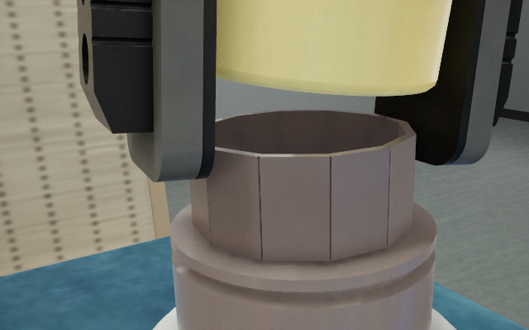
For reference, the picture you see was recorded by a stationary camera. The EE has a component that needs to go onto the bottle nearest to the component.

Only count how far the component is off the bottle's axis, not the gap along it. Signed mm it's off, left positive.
-0.7 mm
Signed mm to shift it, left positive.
0.7 mm
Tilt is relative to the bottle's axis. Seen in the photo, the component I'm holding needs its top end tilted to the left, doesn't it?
Yes
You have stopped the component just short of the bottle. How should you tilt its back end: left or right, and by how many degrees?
Left, 7°
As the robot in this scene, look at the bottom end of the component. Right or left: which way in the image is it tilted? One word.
left
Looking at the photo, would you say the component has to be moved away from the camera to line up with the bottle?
No
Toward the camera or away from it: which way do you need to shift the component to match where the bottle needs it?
Toward
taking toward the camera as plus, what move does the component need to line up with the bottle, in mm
+4.4 mm
